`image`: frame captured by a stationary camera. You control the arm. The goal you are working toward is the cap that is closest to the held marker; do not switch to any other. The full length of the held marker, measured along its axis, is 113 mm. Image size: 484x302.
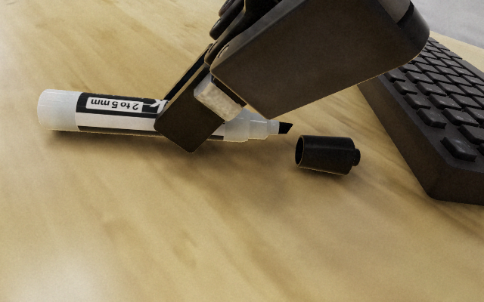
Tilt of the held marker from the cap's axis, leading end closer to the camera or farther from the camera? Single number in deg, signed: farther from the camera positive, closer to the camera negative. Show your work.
If it were straight, the held marker would be seen about 76° from end-on
It's seen about 79° from end-on
Its back end leans 79 - 76 = 3° farther from the camera, so its leading end points closer to the camera
Final answer: -3
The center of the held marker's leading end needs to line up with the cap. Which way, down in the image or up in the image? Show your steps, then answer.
Leading end at x=292, y=127, cap at x=299, y=150
Gap along the axis ≈ 4.7 mm
Pushed straight in, it lands at x=302, y=128
Its miss has a component of 22.5 px up in the image
Scale that way ≈ 2.11 px/mm
Offset = 22.5 / 2.11 = 10.7 mm
Final answer: down
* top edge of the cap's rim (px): x=301, y=137
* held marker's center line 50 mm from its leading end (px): x=186, y=118
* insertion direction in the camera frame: [0.99, 0.12, 0.11]
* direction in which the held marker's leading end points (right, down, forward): [1.00, 0.08, 0.06]
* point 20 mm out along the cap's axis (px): x=257, y=145
